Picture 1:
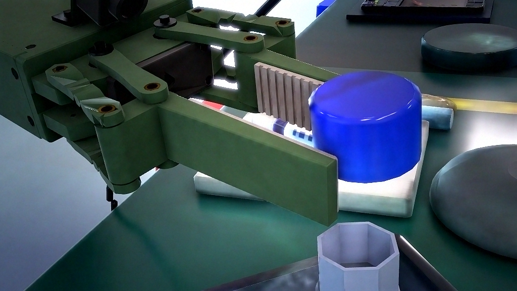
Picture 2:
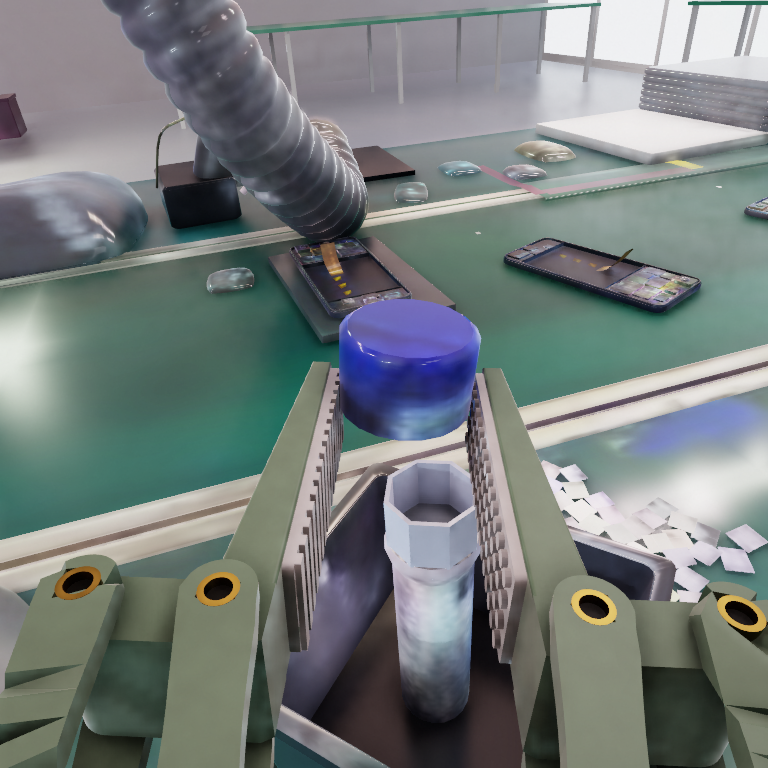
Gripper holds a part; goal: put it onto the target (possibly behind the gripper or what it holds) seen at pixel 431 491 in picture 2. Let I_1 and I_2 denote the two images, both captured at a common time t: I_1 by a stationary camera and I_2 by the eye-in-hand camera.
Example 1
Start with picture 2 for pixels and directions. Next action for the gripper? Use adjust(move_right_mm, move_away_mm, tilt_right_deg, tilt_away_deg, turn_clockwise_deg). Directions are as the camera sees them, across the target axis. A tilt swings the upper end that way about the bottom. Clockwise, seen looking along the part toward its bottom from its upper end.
adjust(6.7, 0.3, -6, -1, 0)

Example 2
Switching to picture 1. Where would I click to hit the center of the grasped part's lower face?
(366, 151)

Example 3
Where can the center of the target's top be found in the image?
(356, 244)

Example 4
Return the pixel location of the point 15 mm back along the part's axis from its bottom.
(364, 111)

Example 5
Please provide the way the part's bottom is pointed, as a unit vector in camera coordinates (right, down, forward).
[0.14, 0.84, 0.53]

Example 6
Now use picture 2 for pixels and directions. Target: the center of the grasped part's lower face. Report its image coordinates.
(404, 399)

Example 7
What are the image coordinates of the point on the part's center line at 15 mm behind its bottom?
(408, 349)

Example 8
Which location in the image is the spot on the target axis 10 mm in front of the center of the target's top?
(431, 465)

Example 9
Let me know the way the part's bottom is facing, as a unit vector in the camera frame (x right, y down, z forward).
[-0.05, 0.84, 0.55]

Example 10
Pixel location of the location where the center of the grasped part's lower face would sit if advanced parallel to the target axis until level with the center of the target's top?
(408, 492)

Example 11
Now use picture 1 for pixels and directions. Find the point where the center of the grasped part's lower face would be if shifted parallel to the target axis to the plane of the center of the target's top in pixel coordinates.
(367, 234)

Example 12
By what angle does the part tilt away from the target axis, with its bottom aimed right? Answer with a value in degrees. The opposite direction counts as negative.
3

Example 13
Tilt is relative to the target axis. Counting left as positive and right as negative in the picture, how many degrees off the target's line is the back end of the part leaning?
3°

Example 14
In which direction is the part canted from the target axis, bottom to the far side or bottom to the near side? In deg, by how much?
5° to the far side
